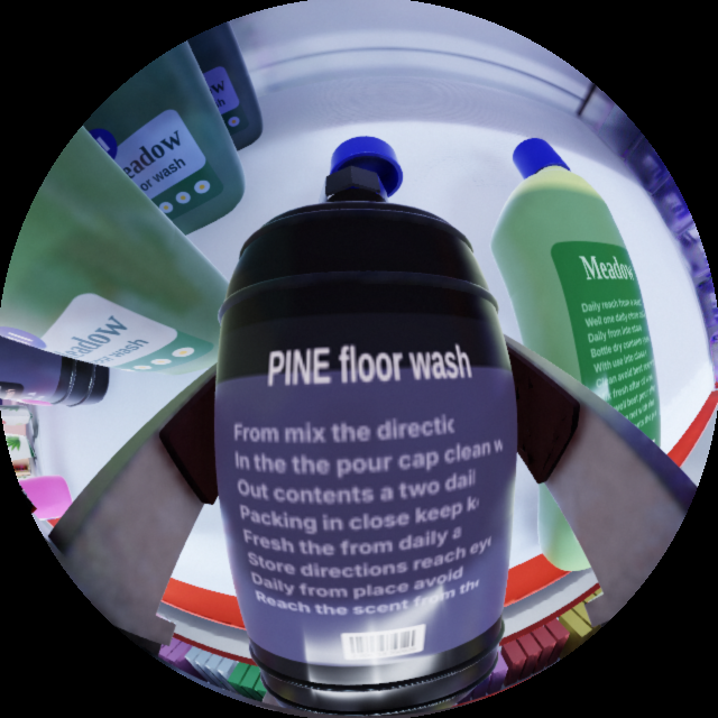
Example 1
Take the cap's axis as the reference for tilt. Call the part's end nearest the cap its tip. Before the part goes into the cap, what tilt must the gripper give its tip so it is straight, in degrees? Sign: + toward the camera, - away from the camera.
+9.0°

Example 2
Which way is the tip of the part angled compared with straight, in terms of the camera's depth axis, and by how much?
Away from the camera, 9.0°

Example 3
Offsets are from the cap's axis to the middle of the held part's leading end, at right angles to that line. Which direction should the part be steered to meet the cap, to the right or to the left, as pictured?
It should be steered to the right.

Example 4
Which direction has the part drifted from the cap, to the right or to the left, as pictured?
It has drifted to the left.

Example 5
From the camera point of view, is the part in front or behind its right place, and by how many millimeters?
In front, 2.6 mm

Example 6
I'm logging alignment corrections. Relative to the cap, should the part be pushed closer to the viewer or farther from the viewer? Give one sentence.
It should be pushed farther from the viewer.

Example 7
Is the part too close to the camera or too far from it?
Too close
